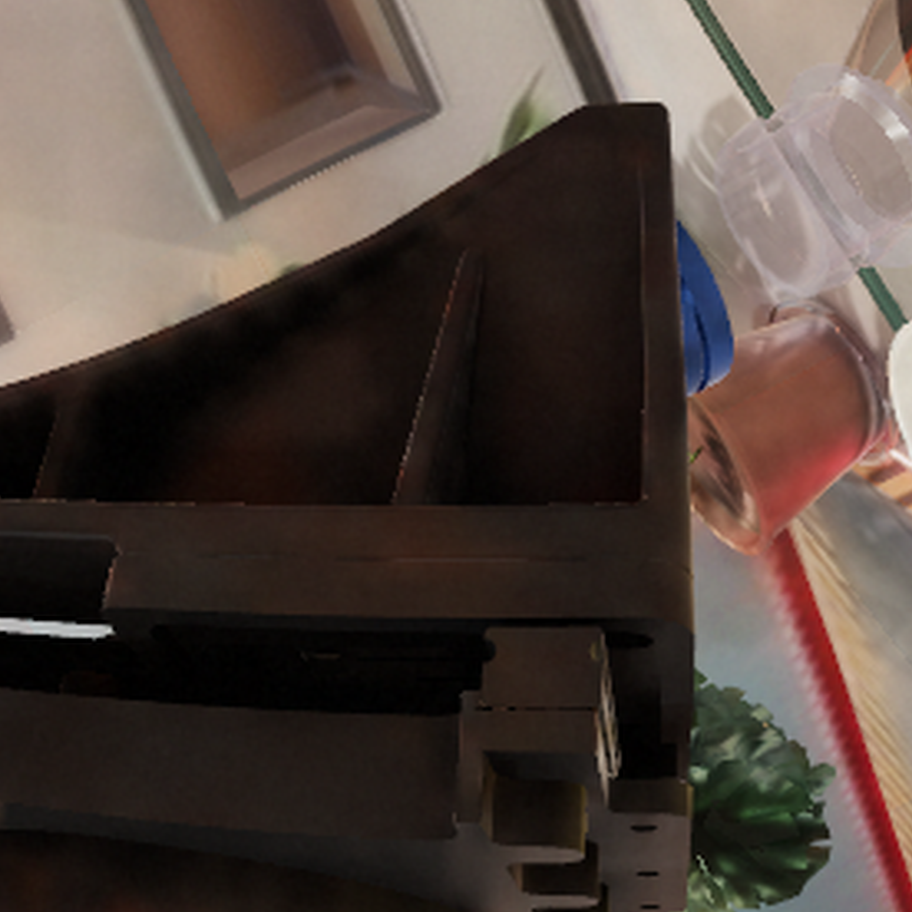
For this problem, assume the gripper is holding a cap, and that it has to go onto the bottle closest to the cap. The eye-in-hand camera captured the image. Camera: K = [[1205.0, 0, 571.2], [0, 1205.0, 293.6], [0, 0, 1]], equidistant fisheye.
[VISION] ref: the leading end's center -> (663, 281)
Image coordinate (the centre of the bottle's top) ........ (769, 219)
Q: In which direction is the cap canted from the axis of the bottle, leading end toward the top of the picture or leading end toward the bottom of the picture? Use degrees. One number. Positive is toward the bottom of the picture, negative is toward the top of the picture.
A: 1

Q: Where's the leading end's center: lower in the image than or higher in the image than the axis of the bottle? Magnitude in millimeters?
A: 0.1 mm higher

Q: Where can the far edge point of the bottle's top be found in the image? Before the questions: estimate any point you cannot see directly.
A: (734, 239)

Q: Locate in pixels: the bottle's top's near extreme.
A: (808, 197)

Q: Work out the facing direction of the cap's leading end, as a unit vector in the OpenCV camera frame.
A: [0.83, -0.46, 0.31]

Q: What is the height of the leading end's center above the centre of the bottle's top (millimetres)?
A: 19.0

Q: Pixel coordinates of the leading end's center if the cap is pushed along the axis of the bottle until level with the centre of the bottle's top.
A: (769, 219)
